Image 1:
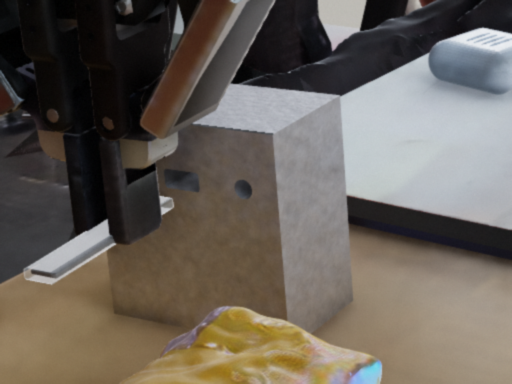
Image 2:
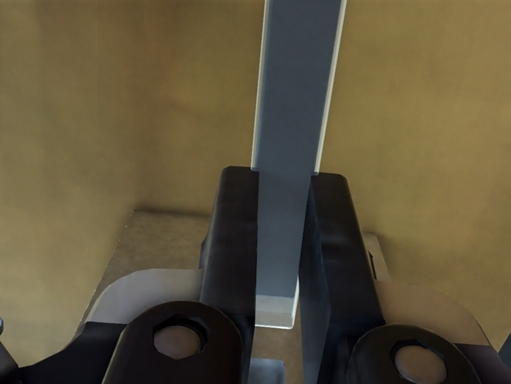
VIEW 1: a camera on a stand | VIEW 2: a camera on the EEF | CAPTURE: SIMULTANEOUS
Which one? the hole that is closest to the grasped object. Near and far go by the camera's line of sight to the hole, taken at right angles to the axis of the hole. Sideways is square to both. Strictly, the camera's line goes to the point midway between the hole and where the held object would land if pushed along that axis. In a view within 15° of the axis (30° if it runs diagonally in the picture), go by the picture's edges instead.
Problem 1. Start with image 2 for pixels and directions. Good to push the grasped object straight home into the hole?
Not yet. Shift the grasped object 1.6 mm left and 4.0 mm to the near side. Then guide it straight in.
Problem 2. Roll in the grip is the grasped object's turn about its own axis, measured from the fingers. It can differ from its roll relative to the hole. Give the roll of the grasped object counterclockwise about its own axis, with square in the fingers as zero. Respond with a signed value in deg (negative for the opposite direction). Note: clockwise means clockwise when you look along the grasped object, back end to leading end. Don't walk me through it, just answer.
-0.7
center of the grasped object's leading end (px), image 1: (160, 200)
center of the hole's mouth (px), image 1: (181, 180)
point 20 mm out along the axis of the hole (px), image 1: (148, 199)
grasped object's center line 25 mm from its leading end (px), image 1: (118, 226)
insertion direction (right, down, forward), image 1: [0.53, -0.33, 0.78]
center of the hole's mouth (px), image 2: (251, 371)
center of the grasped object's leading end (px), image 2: (265, 321)
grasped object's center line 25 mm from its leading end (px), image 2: (277, 221)
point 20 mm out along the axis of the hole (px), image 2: (260, 301)
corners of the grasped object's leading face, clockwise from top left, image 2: (238, 312), (292, 317), (293, 330), (237, 325)
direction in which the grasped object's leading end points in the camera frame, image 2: [-0.08, 0.87, 0.48]
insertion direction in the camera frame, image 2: [-0.09, 0.86, 0.50]
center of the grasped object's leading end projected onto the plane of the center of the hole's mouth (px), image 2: (260, 357)
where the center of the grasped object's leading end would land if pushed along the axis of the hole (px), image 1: (178, 190)
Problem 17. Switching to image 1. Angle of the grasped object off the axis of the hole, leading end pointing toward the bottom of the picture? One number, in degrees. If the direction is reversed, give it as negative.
-1.1
